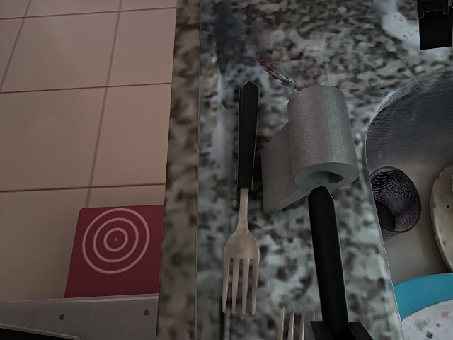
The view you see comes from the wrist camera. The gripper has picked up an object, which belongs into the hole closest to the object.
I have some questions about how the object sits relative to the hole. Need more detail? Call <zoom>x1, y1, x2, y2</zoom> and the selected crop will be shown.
<zoom>250, 130, 410, 290</zoom>
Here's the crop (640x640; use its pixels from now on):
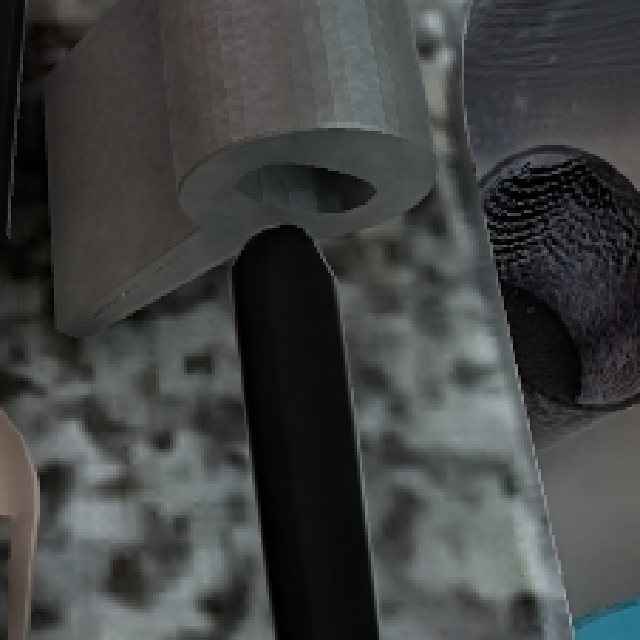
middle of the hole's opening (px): x=306, y=189
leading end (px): x=277, y=236
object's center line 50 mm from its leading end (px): x=323, y=598
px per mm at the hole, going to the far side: 3.1
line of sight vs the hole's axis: 64.1°
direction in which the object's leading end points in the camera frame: [0.00, -0.88, 0.47]
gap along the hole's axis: 7.0 mm
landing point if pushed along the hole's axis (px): x=272, y=192
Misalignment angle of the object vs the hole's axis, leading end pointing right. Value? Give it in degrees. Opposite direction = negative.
0.1
